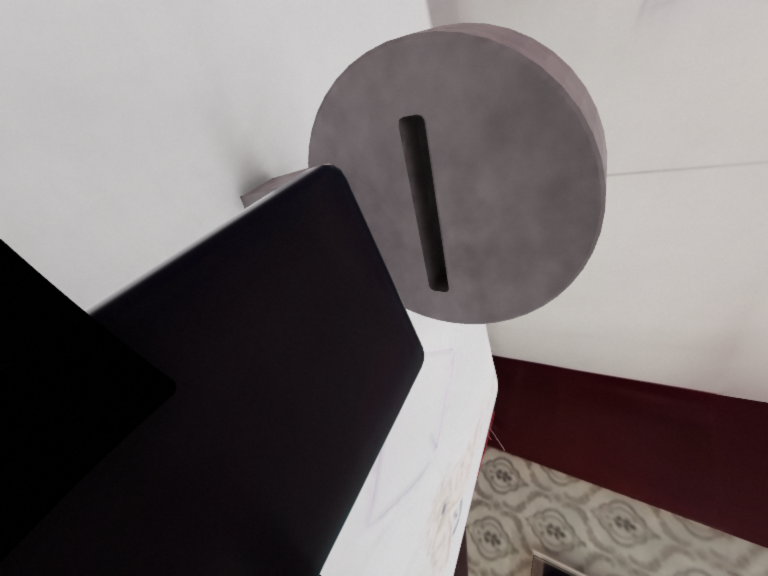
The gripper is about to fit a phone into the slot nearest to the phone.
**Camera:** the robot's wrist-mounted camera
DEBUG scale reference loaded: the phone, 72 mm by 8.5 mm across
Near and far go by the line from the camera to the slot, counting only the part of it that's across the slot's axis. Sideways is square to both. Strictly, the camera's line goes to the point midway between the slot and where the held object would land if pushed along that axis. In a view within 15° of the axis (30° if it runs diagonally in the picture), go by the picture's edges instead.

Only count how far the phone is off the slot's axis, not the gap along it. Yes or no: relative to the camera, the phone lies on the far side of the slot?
No
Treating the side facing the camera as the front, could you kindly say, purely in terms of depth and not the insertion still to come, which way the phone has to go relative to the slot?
Toward the back
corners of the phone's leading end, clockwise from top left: (320, 170), (343, 162), (427, 352), (408, 350)
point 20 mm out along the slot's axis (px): (405, 246)
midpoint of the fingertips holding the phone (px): (170, 537)
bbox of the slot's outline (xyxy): [400, 116, 448, 292]
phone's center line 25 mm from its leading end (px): (336, 334)
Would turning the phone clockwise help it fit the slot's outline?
Yes.
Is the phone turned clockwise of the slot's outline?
No.
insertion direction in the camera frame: [0.46, -0.62, 0.63]
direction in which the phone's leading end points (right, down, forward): [0.46, -0.62, 0.63]
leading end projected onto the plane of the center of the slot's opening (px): (429, 215)
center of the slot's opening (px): (427, 219)
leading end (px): (382, 275)
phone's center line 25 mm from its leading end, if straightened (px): (336, 334)
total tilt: 0 degrees
